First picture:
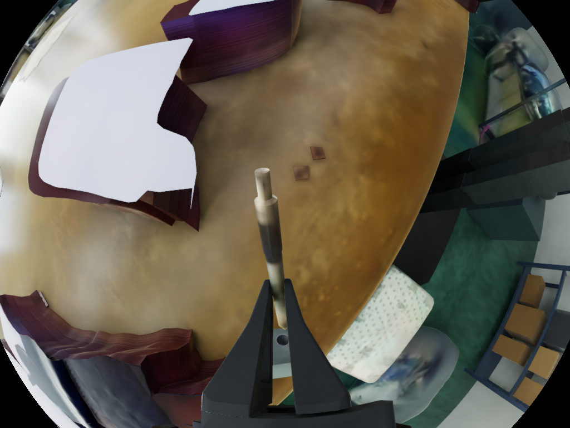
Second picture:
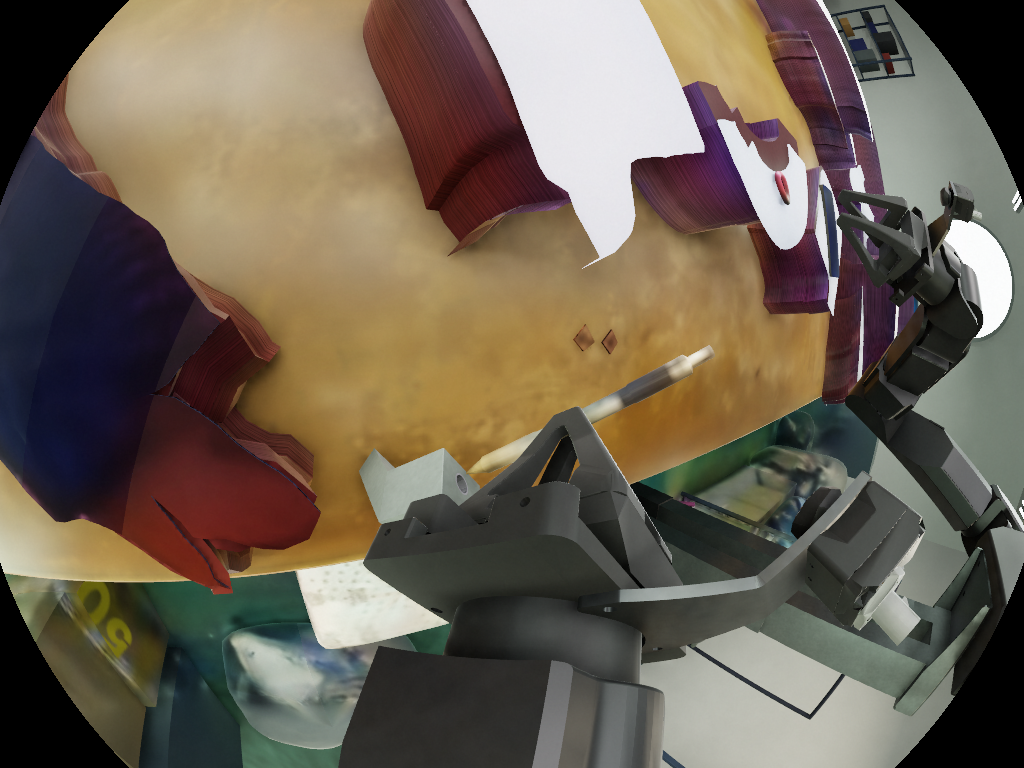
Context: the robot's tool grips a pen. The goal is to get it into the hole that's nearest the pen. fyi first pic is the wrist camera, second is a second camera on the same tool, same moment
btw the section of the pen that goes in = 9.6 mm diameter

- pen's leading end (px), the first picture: (285,329)
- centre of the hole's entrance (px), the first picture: (283,340)
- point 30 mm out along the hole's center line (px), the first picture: (284,321)
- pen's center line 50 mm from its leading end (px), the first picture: (280,298)
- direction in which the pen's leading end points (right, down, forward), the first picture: [0.07, 0.82, 0.57]
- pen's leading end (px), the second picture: (466,473)
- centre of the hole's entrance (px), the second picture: (461,483)
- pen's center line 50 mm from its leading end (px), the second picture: (546,436)
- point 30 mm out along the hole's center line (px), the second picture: (513,463)
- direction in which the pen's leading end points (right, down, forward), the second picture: [-0.83, 0.46, 0.32]
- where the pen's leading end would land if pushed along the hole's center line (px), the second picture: (465,473)
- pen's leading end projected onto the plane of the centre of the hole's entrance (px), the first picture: (285,330)
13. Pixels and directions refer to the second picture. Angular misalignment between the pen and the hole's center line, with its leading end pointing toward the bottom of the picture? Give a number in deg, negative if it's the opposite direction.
2
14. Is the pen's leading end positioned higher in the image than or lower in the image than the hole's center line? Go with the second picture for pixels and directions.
higher
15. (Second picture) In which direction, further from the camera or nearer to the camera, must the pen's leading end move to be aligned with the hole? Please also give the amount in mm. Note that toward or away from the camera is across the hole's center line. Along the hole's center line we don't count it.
nearer, 9.1 mm
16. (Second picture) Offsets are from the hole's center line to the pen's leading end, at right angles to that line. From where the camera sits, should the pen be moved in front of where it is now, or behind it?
in front
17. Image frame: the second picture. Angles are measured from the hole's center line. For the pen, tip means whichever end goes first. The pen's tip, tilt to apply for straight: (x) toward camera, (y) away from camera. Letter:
x
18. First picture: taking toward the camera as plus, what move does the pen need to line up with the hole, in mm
+10.0 mm
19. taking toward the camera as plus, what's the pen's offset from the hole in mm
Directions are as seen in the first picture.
-10.0 mm
